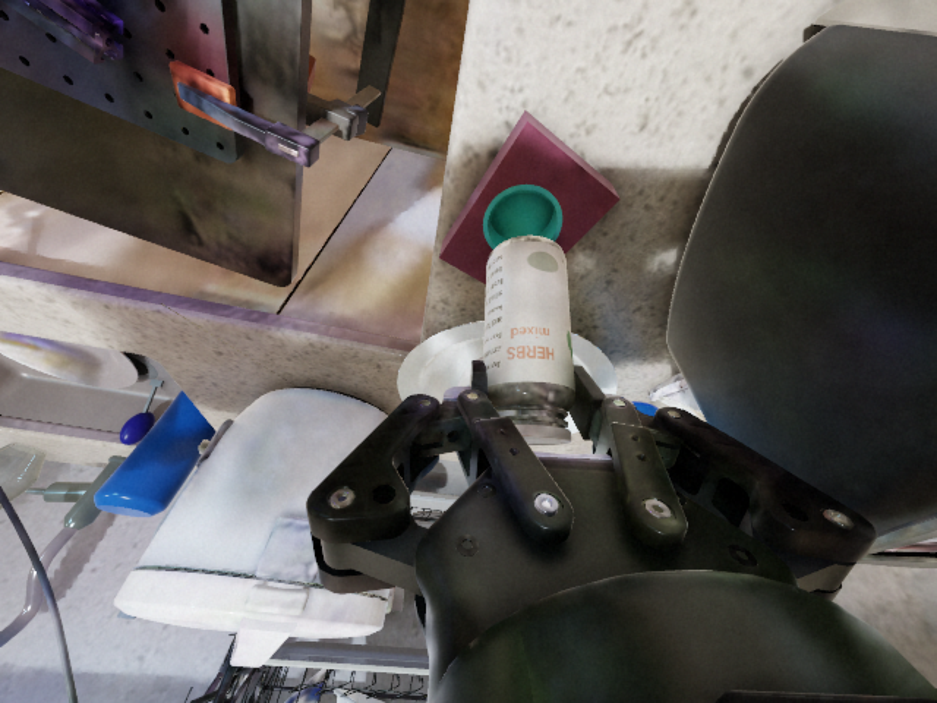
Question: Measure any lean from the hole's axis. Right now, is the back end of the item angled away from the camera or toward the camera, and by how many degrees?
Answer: Away from the camera, 20 degrees
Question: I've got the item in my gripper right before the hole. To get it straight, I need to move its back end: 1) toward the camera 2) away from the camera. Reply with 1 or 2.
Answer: 1
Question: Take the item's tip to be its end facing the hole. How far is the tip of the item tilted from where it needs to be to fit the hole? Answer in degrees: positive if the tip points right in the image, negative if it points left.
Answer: +3°
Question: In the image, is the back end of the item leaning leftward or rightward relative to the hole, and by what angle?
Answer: Leftward, 3°
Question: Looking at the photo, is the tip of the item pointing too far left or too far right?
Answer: It's pointing too far right.
